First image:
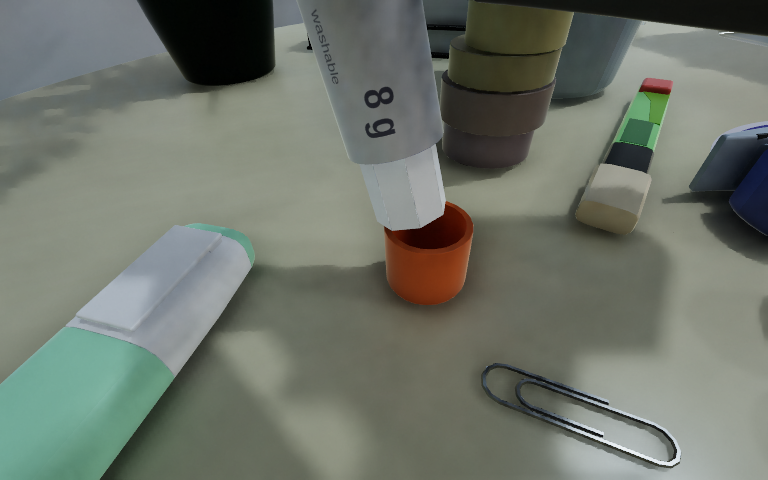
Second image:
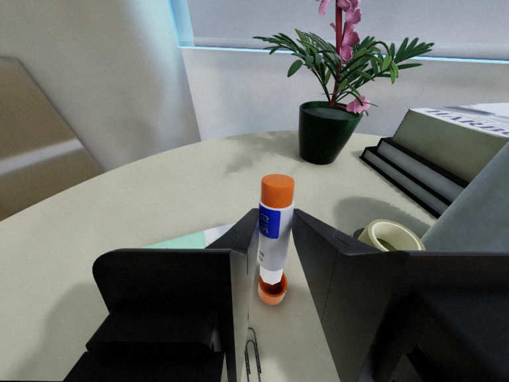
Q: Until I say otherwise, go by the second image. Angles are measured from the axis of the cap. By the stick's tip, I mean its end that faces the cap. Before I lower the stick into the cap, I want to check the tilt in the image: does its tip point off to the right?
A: Yes

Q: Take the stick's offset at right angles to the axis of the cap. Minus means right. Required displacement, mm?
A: -2.7 mm

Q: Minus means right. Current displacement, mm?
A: 2.7 mm

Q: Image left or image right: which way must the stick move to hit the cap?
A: Image right

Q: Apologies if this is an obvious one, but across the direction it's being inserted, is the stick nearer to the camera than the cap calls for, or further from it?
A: further

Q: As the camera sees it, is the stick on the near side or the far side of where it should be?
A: the far side

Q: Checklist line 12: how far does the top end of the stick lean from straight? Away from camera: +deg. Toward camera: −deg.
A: 14°

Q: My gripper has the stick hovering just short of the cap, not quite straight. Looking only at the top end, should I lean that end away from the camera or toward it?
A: Toward the camera.

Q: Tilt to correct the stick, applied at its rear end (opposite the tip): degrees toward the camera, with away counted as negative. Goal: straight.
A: 14°
